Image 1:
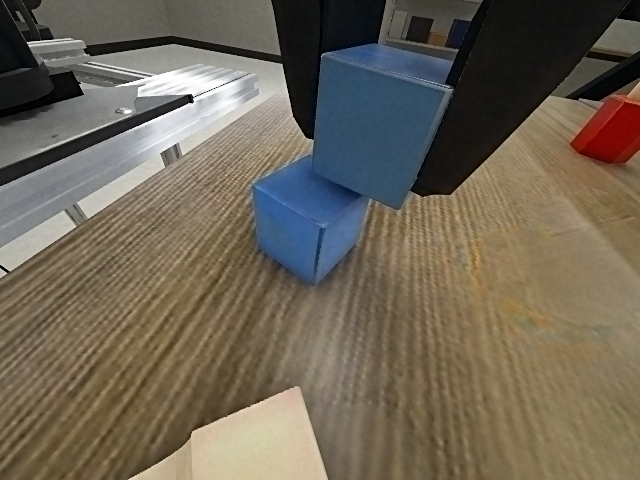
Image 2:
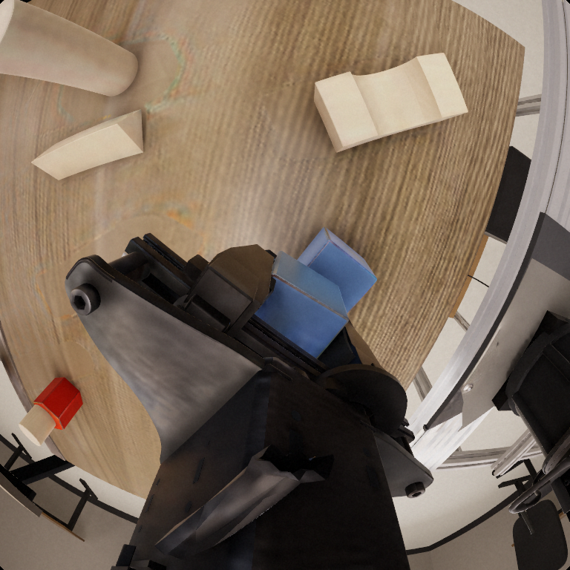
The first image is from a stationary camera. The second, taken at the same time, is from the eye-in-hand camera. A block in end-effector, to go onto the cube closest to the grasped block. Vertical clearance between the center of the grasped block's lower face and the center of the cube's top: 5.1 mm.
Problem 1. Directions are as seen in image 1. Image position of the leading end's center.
[372, 171]

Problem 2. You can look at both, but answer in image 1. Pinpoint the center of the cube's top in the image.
[314, 183]

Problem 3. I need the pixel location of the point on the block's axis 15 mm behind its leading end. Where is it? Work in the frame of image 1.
[387, 123]

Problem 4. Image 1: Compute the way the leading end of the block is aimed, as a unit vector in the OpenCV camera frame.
[-0.11, 0.68, 0.73]

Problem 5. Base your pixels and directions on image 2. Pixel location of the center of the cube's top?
[333, 286]

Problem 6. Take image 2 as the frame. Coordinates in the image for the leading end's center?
[290, 295]

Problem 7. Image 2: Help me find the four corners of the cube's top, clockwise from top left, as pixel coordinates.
[329, 238], [380, 279], [335, 327], [284, 292]

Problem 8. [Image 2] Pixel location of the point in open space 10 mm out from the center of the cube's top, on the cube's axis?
[335, 296]

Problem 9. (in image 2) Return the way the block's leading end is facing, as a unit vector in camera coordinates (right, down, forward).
[0.06, -0.36, 0.93]

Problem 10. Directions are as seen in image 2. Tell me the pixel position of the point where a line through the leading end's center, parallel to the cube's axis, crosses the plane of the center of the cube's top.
[291, 290]

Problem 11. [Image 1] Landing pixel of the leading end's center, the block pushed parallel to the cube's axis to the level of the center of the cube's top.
[368, 184]

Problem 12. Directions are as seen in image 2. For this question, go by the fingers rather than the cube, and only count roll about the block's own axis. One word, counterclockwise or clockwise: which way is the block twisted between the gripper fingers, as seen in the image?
counterclockwise

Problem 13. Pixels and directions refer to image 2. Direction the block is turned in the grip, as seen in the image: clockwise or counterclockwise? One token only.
counterclockwise

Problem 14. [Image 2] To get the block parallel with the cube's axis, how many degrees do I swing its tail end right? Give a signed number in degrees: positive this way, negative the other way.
-0.2

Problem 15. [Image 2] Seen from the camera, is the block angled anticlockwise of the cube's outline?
Yes

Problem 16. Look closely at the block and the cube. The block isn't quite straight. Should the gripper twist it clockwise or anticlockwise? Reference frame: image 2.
clockwise

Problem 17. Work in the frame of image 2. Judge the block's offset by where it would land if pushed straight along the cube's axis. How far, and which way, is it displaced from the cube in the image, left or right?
18.4 mm left

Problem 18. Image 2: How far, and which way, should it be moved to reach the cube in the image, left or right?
18.4 mm right
